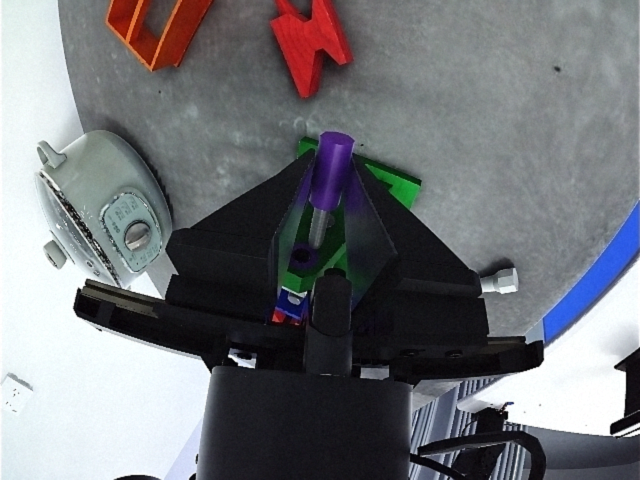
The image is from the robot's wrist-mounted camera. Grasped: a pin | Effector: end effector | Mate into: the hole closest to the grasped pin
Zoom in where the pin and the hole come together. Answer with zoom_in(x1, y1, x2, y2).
zoom_in(270, 180, 370, 280)
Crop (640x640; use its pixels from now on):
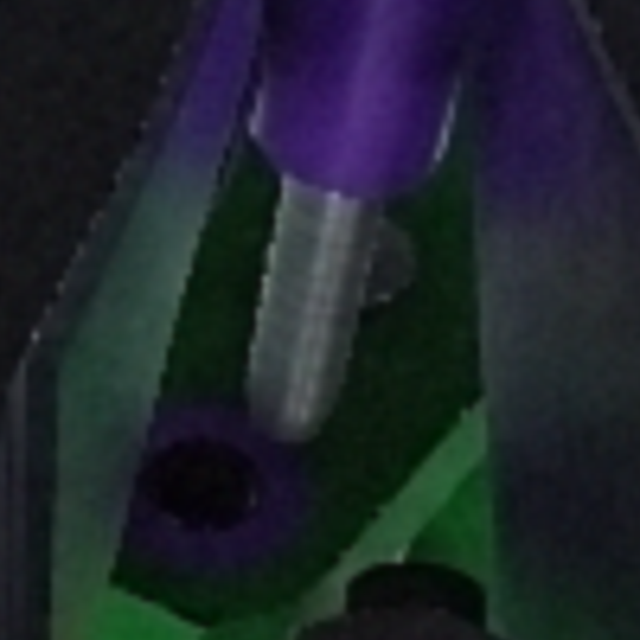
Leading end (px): (285, 421)
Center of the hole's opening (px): (204, 485)
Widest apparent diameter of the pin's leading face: 77 px
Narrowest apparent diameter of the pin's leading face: 52 px
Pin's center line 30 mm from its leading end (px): (347, 133)
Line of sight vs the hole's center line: 40°
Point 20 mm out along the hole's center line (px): (232, 315)
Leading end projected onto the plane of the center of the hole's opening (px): (282, 436)
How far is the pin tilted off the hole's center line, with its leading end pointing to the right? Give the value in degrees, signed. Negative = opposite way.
0
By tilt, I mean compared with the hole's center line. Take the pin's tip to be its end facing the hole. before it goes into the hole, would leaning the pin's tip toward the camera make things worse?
yes
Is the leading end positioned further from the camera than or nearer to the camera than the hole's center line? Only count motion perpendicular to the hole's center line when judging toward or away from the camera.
Further
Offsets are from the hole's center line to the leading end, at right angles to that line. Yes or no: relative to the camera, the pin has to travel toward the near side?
Yes
